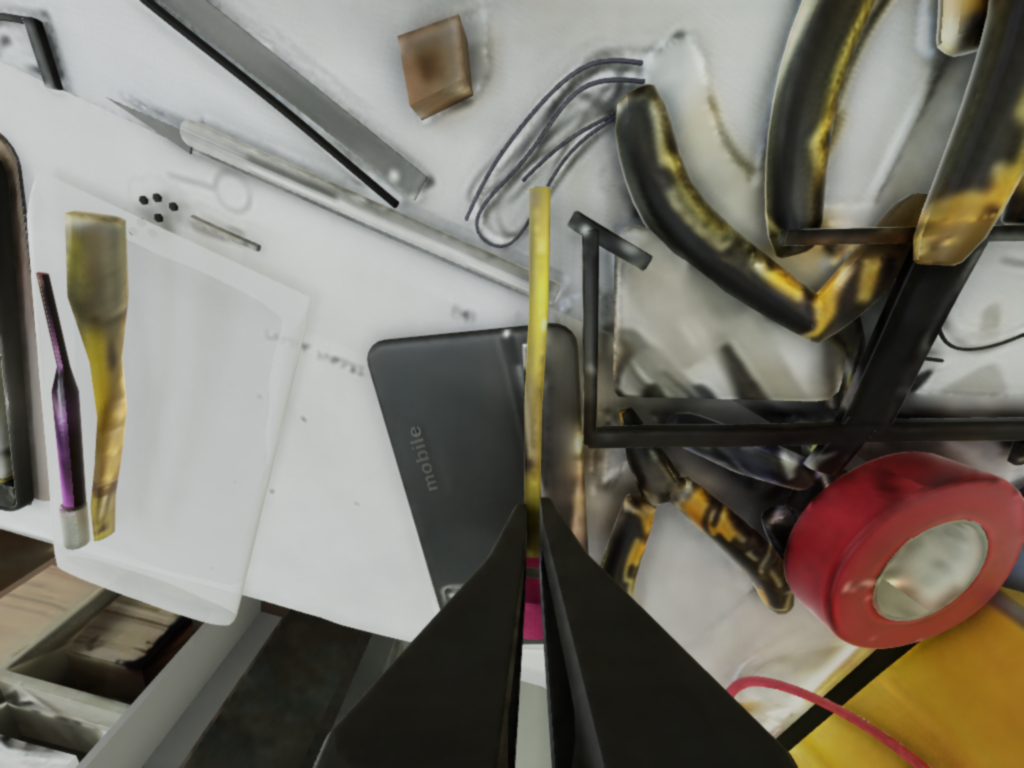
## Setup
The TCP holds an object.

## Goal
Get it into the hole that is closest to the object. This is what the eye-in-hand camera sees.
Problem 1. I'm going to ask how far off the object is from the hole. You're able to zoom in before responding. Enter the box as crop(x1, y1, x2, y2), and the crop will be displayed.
crop(450, 480, 580, 610)
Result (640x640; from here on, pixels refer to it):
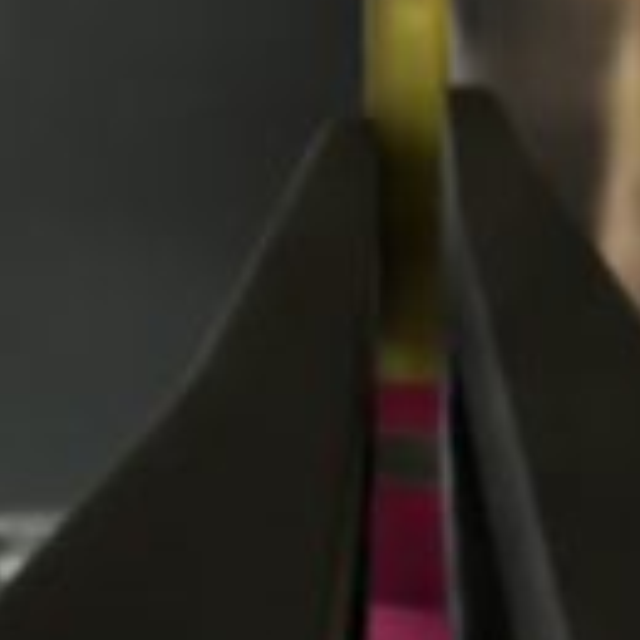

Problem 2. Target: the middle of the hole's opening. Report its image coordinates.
(408, 456)

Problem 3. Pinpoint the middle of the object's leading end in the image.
(406, 371)

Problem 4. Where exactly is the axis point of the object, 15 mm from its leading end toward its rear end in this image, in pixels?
(410, 189)

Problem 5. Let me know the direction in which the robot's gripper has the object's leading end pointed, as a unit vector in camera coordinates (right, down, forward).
[0.00, 0.95, 0.31]

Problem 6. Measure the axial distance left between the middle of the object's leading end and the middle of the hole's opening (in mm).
8.2

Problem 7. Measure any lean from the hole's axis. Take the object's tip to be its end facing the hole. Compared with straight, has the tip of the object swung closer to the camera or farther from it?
closer

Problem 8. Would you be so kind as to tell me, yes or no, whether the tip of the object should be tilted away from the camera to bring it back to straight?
Yes
